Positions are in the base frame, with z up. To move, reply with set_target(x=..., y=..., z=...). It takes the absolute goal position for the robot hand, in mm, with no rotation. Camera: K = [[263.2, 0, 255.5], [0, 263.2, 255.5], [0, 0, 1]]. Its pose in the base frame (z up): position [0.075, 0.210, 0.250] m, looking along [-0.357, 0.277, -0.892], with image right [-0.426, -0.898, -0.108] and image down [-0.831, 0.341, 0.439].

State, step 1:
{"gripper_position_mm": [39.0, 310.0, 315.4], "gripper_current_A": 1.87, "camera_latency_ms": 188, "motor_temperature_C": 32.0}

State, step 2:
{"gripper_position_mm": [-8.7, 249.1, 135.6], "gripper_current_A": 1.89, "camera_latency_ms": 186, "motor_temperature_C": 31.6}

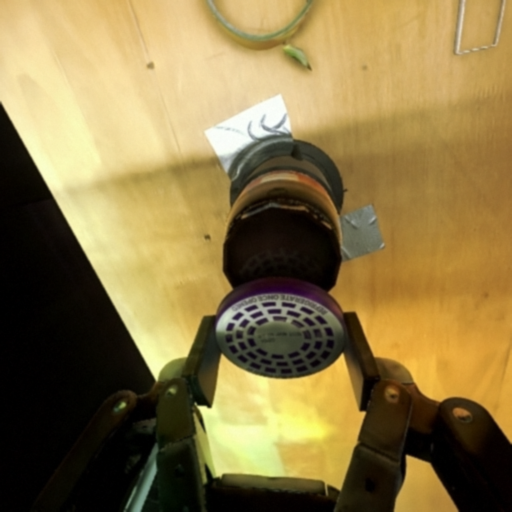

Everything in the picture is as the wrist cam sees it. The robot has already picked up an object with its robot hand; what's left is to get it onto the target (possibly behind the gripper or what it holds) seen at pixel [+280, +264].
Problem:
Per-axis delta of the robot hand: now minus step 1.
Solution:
[-47.7, -60.9, -179.8]
